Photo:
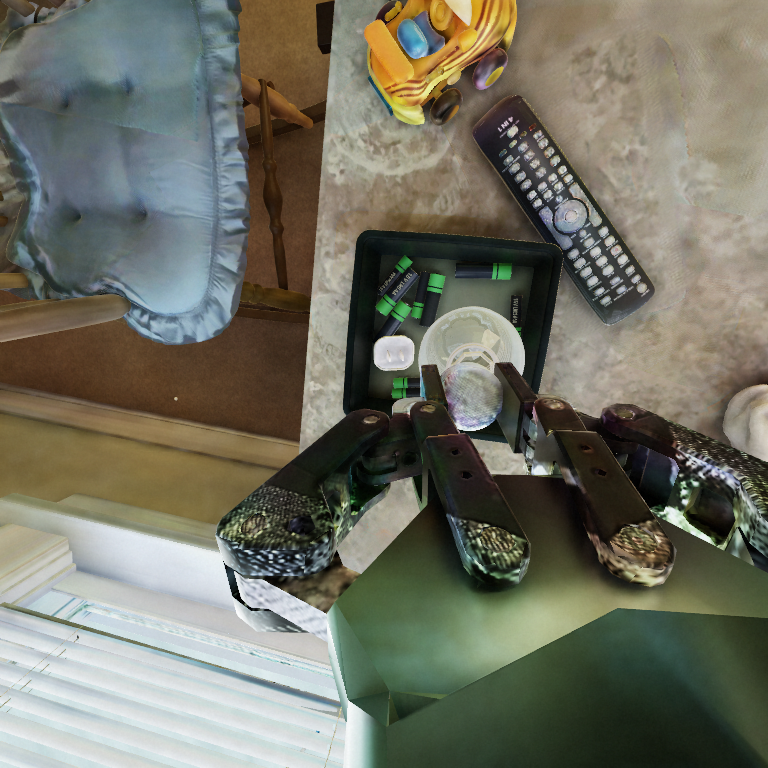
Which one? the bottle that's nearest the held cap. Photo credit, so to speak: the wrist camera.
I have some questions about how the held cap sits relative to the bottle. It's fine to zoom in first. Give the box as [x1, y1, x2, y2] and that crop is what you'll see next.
[410, 340, 520, 450]
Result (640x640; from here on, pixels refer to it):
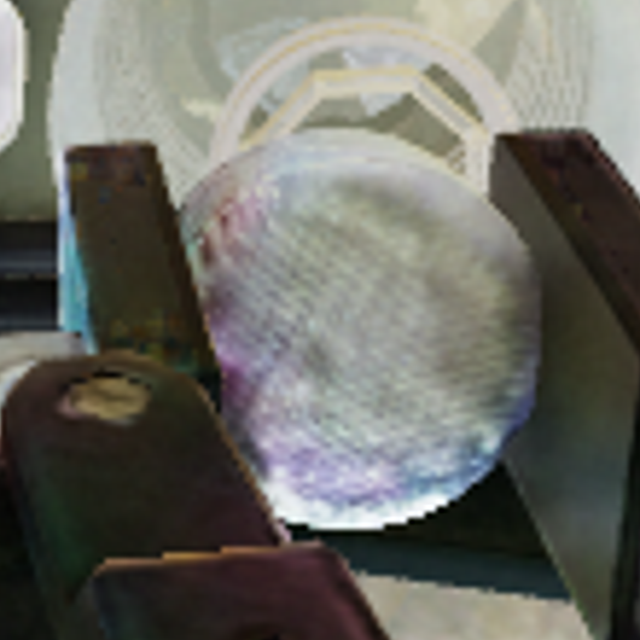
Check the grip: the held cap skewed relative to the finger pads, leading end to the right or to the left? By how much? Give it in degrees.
0.2° left
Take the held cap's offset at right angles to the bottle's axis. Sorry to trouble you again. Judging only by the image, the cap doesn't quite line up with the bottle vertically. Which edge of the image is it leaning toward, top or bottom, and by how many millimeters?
Bottom, 3.0 mm
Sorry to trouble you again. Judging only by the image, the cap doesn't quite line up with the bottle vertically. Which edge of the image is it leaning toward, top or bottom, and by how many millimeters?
Bottom, 3.0 mm
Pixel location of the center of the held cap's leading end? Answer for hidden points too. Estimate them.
(326, 311)
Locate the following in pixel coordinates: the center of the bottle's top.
(370, 195)
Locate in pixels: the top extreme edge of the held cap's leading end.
(335, 126)
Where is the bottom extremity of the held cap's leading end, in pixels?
(317, 489)
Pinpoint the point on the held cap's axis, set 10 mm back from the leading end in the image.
(354, 348)
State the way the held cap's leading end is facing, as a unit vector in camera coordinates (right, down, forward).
[0.02, -0.22, 0.97]
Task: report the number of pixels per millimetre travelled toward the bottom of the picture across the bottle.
11.6
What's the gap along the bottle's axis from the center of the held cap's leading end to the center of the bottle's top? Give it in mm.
Can't tell exactly from nearly end-on: about 26 to 47 mm. A look from the side would help.
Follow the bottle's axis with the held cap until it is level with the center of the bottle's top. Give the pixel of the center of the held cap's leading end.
(318, 228)
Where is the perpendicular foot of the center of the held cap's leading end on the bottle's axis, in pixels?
(388, 272)
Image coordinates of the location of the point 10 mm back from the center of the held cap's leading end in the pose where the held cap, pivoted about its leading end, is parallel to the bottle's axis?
(329, 343)
